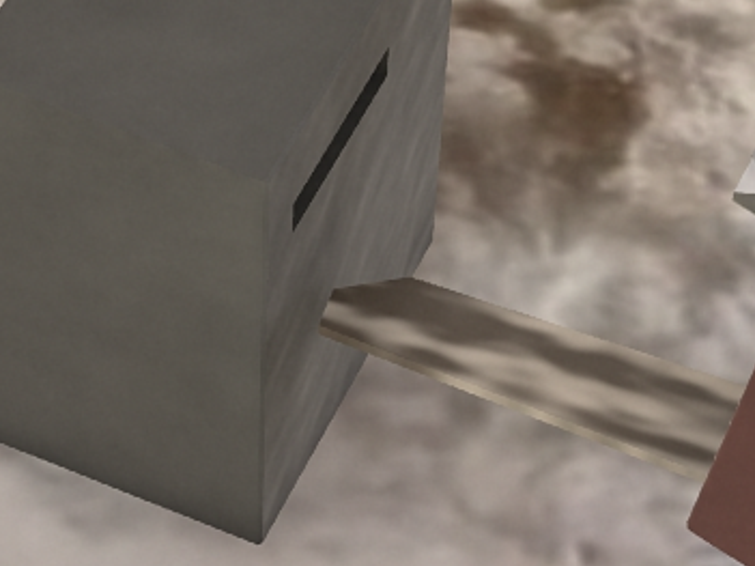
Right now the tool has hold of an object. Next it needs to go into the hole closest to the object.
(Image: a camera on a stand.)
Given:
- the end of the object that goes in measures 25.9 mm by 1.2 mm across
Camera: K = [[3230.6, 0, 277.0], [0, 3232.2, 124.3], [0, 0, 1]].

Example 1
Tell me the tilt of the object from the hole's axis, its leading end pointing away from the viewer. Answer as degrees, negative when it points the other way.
12
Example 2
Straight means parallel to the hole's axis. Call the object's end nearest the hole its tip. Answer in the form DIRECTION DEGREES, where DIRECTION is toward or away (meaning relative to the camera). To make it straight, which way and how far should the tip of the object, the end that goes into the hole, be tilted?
toward 12
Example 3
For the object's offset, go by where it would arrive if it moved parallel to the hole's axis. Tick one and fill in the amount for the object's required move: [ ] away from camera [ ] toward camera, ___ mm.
Toward camera, 7 mm
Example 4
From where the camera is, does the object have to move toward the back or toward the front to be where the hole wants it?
front
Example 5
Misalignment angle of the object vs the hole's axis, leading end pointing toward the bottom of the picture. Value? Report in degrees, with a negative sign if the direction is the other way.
1
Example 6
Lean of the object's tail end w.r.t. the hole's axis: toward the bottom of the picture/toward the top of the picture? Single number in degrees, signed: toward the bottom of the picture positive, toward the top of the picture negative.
-1
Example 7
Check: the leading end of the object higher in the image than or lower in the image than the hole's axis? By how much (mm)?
20 mm lower
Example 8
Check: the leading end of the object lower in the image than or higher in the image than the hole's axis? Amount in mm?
20 mm lower
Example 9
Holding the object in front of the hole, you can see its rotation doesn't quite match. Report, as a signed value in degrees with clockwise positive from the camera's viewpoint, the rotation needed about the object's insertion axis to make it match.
-28 degrees
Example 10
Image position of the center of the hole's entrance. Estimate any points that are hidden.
(341, 138)
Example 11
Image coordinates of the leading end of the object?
(332, 293)
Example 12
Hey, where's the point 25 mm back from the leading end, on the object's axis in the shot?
(497, 351)
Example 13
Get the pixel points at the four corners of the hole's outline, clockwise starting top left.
(389, 45), (387, 75), (292, 233), (293, 204)
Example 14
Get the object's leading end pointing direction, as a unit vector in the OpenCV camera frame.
[-0.84, -0.28, 0.46]
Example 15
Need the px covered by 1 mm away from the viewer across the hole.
1.9
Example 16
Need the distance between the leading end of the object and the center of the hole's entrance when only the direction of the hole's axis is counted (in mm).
4
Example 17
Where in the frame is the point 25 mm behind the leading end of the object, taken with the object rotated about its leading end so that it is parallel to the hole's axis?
(507, 357)
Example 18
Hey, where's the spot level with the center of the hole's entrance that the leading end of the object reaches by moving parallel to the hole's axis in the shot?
(303, 282)
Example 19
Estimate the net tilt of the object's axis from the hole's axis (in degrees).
12
